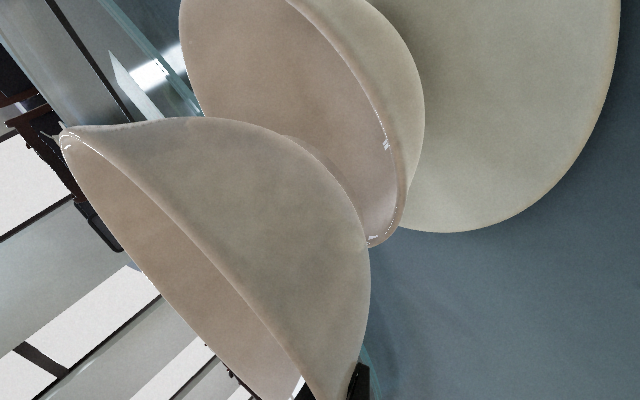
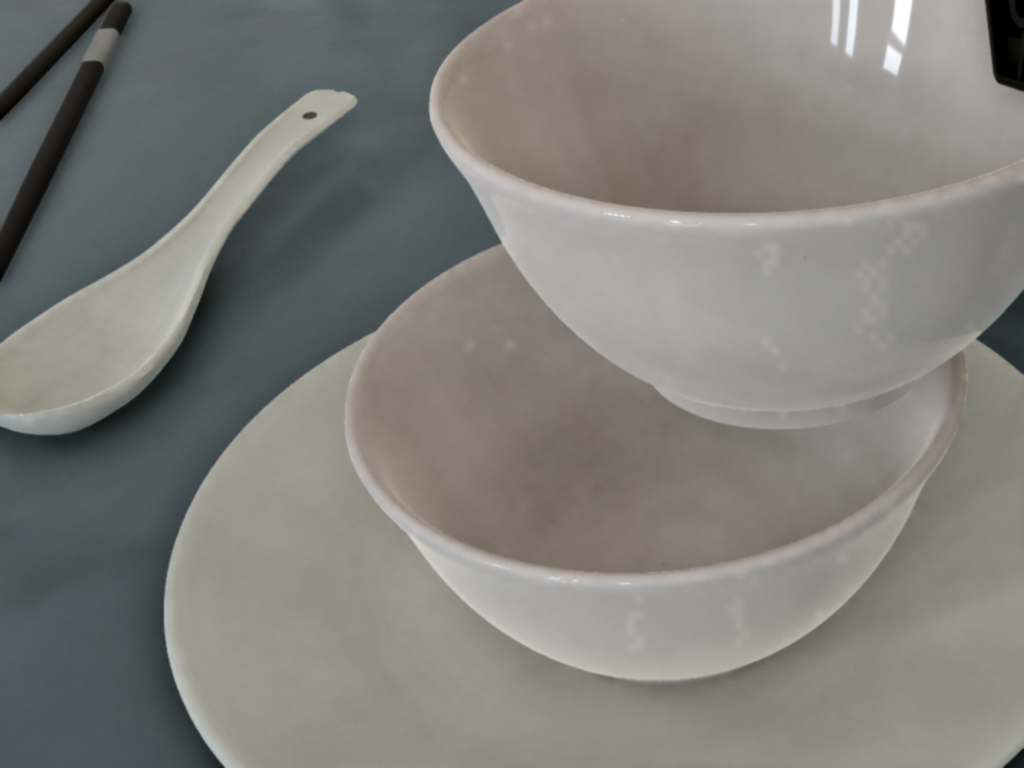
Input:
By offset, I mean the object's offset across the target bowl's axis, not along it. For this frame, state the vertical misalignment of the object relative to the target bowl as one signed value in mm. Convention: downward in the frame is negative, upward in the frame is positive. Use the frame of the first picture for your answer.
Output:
-24.7 mm

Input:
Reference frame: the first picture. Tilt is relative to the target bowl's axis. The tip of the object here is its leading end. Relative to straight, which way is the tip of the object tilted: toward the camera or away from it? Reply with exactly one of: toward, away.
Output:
away

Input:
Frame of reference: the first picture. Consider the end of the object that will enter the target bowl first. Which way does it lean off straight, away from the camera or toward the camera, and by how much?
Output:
Away from the camera, 5°

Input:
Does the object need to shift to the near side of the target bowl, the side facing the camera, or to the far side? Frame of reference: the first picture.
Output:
far

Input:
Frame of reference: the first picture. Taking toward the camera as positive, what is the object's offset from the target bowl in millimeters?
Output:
1.0 mm
